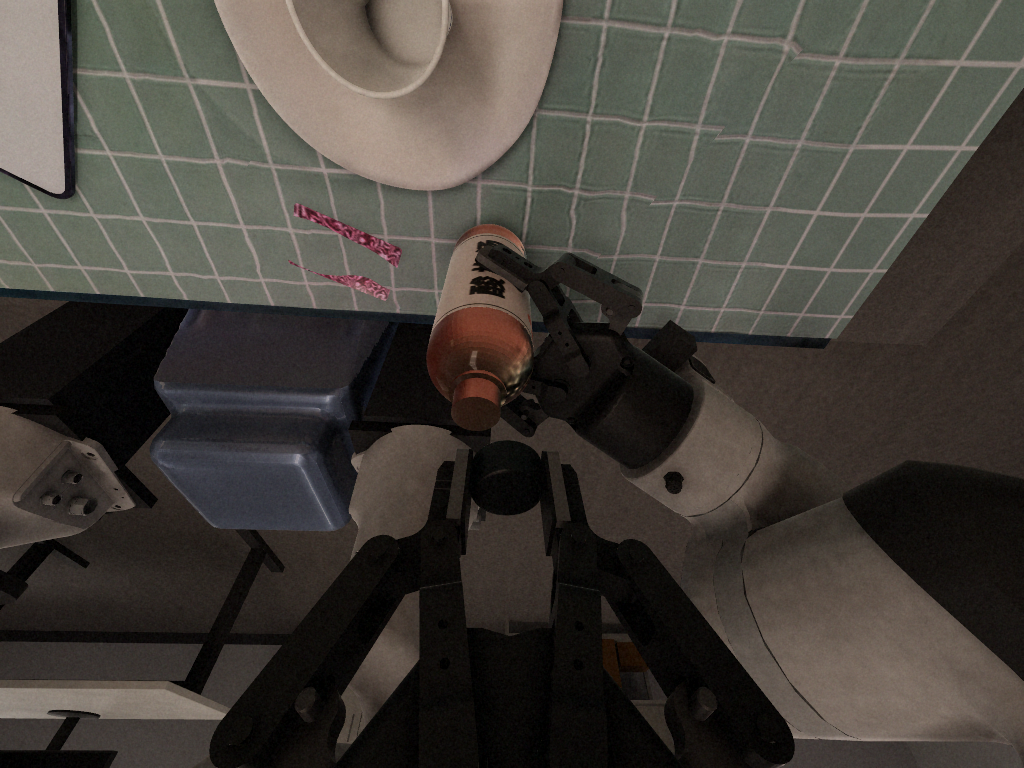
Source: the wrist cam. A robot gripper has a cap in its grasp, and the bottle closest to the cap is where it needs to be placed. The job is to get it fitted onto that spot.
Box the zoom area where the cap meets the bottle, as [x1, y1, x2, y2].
[430, 340, 600, 510]
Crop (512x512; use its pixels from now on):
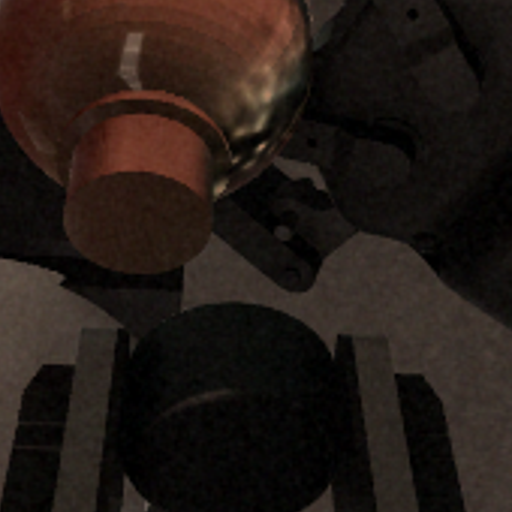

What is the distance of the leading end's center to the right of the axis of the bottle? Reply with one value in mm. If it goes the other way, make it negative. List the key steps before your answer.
Leading end at (231, 376), bottle at (138, 224)
Gap along the axis ≈ 31.3 mm
Pushed straight on, it lands at (233, 223)
Its miss has a component of 94.9 px to the right
Scale that way ≈ 5.96 px/mm
Offset = 94.9 / 5.96 = 15.9 mm
Answer: 15.9

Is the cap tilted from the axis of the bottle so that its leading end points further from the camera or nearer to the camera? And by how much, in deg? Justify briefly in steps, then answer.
If it were straight, the cap would be seen about 54° from end-on
It's seen about 47° from end-on
Its back end leans 54 - 47 = 7° nearer to the camera, so its leading end points further from the camera
Answer: further, 7°

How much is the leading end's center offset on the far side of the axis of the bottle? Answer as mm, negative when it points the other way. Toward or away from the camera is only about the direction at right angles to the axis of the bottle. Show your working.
Leading end at (231, 376), bottle at (138, 224)
Gap along the axis ≈ 31.3 mm
Pushed straight on, it lands at (233, 223)
Its miss has a component of 6.0 px nearer to the camera
Scale that way ≈ 4.11 px/mm
Offset = 6.0 / 4.11 = 1.5 mm
Answer: -1.5
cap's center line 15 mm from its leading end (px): (231, 457)
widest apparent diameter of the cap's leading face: 207 px
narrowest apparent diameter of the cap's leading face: 144 px
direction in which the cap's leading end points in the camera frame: [-0.01, -0.58, 0.82]
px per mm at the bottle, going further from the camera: 4.1
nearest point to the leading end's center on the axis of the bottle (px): (123, 378)
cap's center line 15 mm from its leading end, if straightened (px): (230, 465)
